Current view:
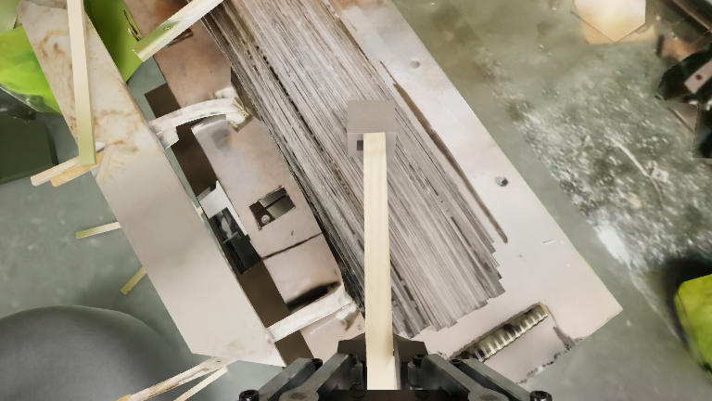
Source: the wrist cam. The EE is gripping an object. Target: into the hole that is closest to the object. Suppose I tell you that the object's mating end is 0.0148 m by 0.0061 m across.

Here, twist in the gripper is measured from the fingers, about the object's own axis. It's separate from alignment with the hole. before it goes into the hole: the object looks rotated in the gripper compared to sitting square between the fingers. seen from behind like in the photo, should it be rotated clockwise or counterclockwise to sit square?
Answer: clockwise
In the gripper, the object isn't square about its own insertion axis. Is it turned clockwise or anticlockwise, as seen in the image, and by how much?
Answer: anticlockwise, 7°
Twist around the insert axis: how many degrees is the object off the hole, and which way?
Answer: 7°, counterclockwise
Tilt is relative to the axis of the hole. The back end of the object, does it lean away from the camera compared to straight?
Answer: Yes
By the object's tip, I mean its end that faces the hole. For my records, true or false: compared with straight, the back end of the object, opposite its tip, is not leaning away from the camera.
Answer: False
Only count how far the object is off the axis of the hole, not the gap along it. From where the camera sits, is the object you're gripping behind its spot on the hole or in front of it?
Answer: In front
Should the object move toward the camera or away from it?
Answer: away
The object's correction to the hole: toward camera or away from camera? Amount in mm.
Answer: Away from camera, 12 mm.
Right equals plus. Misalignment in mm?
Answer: 3 mm
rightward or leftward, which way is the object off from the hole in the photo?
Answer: rightward
